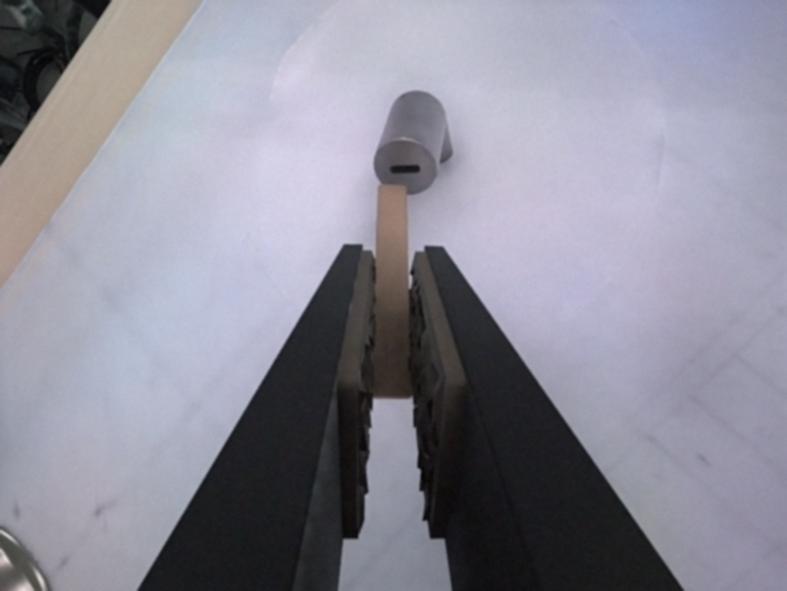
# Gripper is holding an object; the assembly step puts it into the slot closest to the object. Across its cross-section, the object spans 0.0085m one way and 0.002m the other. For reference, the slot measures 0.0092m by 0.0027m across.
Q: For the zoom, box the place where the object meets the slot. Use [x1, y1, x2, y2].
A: [350, 120, 490, 260]
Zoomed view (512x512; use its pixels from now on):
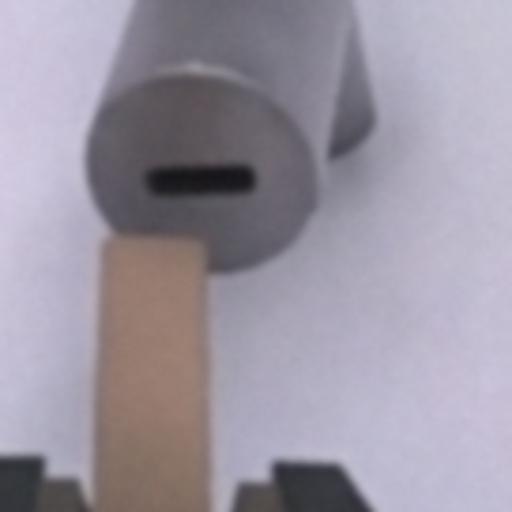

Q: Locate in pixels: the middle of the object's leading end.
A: (153, 242)

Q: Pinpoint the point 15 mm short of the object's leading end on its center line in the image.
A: (152, 377)

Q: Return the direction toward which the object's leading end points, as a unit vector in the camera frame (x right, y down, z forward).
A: [0.00, -0.83, 0.55]

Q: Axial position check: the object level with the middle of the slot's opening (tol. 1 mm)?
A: No

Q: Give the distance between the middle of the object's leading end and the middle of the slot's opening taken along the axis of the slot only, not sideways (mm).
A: 4.0 mm

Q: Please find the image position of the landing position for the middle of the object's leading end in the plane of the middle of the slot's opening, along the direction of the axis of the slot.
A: (161, 211)

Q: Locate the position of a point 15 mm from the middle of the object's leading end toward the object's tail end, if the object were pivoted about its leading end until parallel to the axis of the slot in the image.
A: (117, 372)

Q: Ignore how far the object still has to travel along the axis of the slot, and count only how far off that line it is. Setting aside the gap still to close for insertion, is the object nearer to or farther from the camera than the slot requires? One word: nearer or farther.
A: farther

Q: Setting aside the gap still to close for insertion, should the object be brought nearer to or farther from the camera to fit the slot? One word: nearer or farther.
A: nearer

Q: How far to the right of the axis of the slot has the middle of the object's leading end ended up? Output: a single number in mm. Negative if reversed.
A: -2.3

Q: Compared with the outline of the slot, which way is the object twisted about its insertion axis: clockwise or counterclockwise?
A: It's twisted clockwise.

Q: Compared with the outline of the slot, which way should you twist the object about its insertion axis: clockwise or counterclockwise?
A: Twist it counterclockwise.
